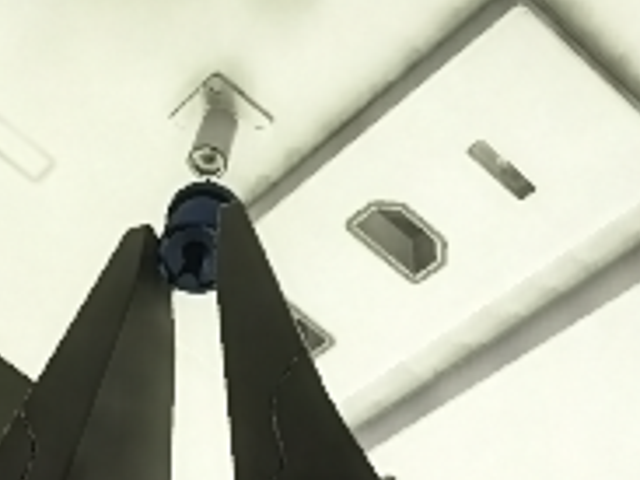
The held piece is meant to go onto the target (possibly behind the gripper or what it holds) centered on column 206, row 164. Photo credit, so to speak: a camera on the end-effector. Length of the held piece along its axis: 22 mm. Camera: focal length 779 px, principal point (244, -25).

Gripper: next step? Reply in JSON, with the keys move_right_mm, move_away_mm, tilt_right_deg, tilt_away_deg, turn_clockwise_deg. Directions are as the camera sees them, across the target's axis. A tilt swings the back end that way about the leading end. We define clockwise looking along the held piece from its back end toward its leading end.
{"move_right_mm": -3.0, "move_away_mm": 1.7, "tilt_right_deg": 0, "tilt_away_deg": 12, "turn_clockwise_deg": 0}
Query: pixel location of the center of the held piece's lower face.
(206, 216)
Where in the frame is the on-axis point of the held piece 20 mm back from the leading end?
(189, 276)
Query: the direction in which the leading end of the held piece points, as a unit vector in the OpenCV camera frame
[0.09, -0.17, 0.98]
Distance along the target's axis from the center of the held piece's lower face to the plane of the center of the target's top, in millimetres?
17.1 mm
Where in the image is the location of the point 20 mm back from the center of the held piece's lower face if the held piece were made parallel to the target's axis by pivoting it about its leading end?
(182, 297)
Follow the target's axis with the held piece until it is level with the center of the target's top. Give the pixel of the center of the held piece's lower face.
(222, 161)
